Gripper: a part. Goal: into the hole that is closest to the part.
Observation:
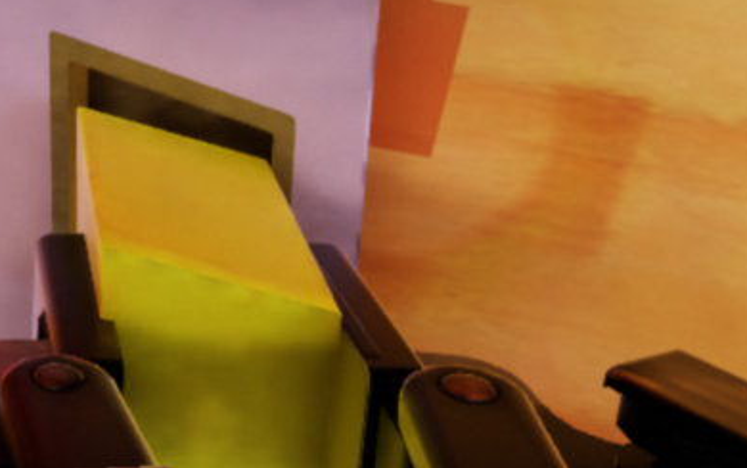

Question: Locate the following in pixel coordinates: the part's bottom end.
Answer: [169, 252]
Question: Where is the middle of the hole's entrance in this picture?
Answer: [167, 219]
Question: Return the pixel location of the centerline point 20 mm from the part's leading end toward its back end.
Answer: [190, 329]
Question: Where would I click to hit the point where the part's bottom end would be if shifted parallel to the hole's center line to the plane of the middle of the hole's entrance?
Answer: [172, 237]
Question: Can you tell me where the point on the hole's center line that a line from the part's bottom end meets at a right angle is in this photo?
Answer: [165, 234]
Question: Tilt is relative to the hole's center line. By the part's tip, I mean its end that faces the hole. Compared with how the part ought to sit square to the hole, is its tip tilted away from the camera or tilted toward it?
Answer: Away from the camera
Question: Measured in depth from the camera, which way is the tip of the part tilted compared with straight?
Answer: Away from the camera
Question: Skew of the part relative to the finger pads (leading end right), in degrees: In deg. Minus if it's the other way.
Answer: 0
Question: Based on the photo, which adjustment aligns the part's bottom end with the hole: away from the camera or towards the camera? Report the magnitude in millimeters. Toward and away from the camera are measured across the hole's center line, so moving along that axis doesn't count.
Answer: 2.8 mm towards
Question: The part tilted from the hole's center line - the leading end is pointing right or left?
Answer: Left
